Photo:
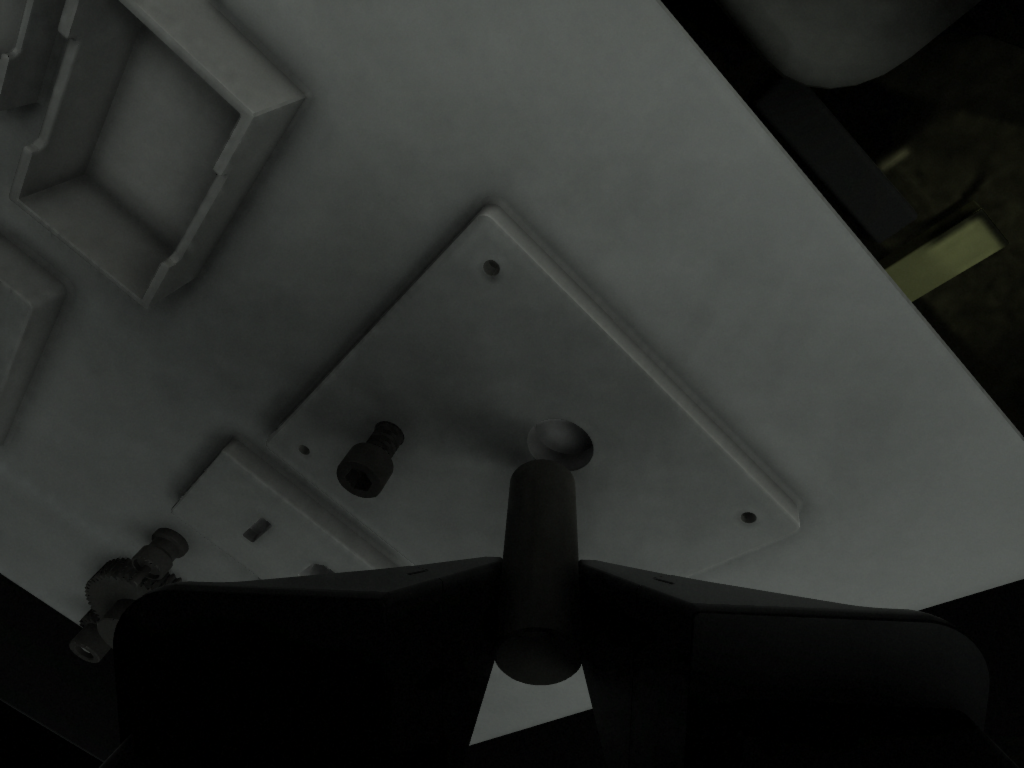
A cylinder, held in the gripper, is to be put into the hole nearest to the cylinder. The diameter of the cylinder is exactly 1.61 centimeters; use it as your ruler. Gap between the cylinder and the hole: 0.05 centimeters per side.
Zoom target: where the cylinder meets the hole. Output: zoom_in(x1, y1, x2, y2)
zoom_in(360, 340, 720, 700)
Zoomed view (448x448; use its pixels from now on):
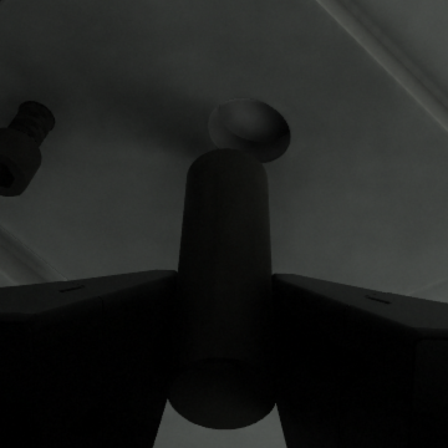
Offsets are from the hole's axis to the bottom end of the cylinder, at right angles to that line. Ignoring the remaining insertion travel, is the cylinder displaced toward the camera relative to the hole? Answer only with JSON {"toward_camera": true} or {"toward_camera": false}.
{"toward_camera": false}
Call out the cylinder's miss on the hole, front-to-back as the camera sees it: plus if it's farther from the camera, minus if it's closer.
+3 mm
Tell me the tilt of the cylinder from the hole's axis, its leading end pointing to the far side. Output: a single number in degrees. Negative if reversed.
6.8
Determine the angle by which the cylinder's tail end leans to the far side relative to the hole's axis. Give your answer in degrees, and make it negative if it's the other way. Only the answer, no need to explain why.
-6.8
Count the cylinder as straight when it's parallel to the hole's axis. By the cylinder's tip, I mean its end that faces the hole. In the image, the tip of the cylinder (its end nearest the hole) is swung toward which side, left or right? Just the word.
left
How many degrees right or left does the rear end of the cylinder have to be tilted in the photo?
10.7° left.
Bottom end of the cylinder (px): [227, 179]
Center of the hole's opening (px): [248, 132]
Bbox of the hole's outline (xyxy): [208, 99, 289, 163]
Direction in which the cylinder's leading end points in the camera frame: [0.06, -0.51, 0.86]
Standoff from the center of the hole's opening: 12 mm
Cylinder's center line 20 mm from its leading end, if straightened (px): [202, 255]
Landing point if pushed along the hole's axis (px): [240, 140]
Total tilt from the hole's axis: 12.7°
